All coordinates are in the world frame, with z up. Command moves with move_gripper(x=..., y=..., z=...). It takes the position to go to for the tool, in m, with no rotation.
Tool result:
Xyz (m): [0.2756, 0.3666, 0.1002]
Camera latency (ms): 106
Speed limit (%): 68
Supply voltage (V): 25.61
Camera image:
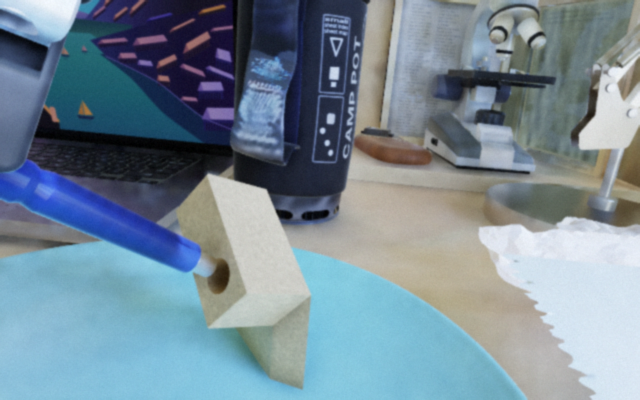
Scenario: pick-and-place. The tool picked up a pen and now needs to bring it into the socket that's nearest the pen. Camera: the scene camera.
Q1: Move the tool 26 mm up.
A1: move_gripper(x=0.2756, y=0.3666, z=0.1262)
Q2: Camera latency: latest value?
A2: 106 ms
